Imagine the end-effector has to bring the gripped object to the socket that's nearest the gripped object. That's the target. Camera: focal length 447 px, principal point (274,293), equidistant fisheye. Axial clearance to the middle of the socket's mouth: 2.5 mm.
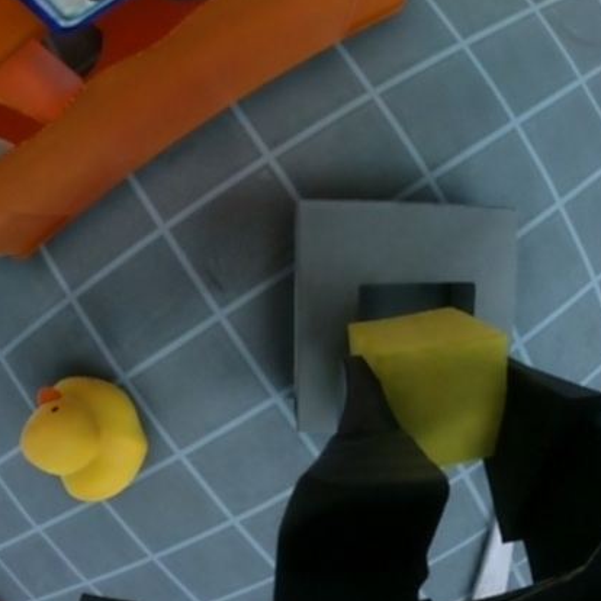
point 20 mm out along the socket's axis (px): (437,360)

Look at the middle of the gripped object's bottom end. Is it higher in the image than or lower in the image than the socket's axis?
lower

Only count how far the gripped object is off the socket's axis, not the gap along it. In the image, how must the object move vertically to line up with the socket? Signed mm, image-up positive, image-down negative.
+7.0 mm

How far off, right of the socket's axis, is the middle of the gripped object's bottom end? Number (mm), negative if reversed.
-4.5

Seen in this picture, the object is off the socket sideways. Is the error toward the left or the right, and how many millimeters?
Toward the left, 4.5 mm
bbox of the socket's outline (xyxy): [353, 281, 476, 406]

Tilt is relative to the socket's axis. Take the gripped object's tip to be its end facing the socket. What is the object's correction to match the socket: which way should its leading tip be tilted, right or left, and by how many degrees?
Right, 2 degrees

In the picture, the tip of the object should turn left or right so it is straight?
right

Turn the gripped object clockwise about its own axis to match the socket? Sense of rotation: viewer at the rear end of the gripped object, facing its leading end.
yes
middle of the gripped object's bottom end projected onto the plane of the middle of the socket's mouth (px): (401,366)
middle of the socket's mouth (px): (416,344)
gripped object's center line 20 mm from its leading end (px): (424,389)
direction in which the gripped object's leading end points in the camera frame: [-0.01, -0.14, 0.99]
